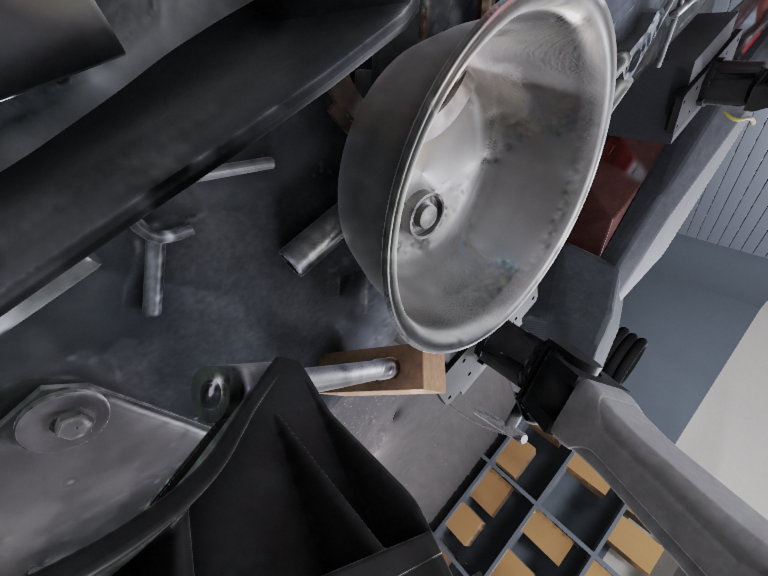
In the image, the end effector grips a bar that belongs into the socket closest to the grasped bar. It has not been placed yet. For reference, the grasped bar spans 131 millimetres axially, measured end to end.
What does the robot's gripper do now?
Tilt the bar's tail end 9° up in the image and 10° away from the camera, pivoting on its leading end. Then slide it straight in.
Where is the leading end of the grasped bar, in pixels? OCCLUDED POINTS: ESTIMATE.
(388, 367)
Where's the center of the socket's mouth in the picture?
(390, 367)
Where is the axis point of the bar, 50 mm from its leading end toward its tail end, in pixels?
(346, 373)
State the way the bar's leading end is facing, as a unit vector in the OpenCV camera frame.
[0.45, 0.14, 0.88]
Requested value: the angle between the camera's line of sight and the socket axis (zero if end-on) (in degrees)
34°
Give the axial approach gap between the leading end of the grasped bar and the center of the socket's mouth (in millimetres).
3.0 mm
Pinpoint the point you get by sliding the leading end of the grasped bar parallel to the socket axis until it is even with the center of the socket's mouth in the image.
(390, 368)
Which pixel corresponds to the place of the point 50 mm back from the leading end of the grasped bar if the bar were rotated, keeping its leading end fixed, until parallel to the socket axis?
(337, 355)
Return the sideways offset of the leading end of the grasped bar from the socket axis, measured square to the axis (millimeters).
0.6 mm
